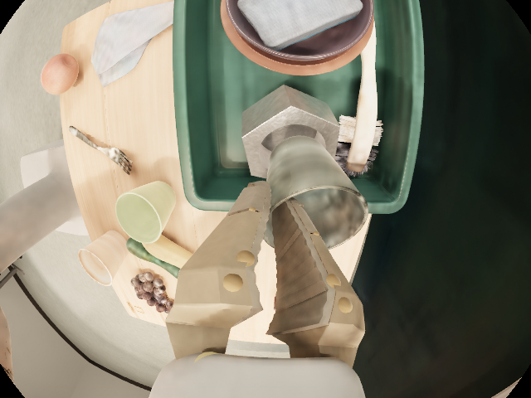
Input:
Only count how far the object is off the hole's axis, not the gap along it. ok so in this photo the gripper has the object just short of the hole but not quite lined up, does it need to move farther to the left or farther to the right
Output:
farther to the left
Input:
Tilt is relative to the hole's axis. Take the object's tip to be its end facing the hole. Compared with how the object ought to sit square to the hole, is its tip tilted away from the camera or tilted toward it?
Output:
Away from the camera
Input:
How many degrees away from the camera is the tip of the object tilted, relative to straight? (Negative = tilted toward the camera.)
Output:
8°
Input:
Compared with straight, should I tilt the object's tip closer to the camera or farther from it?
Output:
Closer to the camera.
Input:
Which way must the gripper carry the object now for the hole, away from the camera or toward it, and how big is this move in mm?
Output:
Toward the camera, 5.6 mm.
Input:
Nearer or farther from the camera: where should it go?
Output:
nearer
